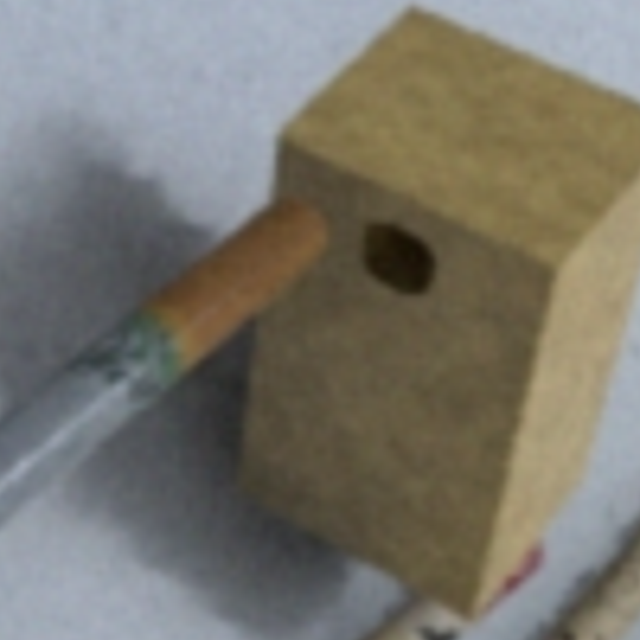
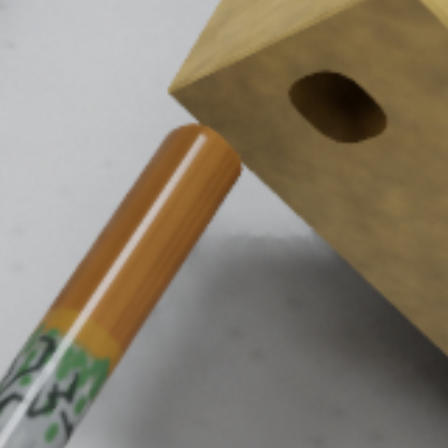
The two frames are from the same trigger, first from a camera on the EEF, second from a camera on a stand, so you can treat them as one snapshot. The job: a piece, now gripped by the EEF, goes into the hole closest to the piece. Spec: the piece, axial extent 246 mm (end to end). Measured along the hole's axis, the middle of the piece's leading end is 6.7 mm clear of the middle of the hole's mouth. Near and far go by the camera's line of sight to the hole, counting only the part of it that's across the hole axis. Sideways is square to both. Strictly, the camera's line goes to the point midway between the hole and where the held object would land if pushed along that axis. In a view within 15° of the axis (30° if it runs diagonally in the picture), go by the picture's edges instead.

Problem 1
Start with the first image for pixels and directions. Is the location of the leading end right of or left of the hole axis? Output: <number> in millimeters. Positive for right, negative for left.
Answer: -9.1
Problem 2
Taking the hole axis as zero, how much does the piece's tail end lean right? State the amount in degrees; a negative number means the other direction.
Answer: -4
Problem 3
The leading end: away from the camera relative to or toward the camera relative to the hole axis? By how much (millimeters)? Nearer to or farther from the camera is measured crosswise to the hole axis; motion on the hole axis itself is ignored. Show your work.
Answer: The first image: leading end at (301, 224), hole at (397, 259)
The second image: leading end at (208, 147), hole at (337, 108)
Let g be the gap along the axis, d the offset away from the first image's camera, and s the offset to the right in the first image
s ≈ -9.1 mm
In the first image it looks 3.7 mm out along the axis: 0.74 g + 0.67 d + 0.02 s = 3.7
In the second image it looks -8.2 mm across the axis (right is positive): 0.62 d + 0.79 s = -8.2
Solving: g = 6.7 mm, d = -1.6 mm
Answer: 1.6 mm toward
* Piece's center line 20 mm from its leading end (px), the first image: (174, 329)
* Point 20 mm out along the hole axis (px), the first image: (289, 375)
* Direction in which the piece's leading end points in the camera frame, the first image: [0.66, -0.49, 0.57]
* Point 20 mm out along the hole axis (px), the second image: (243, 288)
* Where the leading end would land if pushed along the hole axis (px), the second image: (240, 91)
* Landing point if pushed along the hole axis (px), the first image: (338, 187)
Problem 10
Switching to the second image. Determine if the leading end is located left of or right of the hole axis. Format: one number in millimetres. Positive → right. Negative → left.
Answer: -8.0
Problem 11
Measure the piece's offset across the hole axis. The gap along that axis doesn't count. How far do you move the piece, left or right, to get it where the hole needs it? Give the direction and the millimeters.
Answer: 8.0 mm right
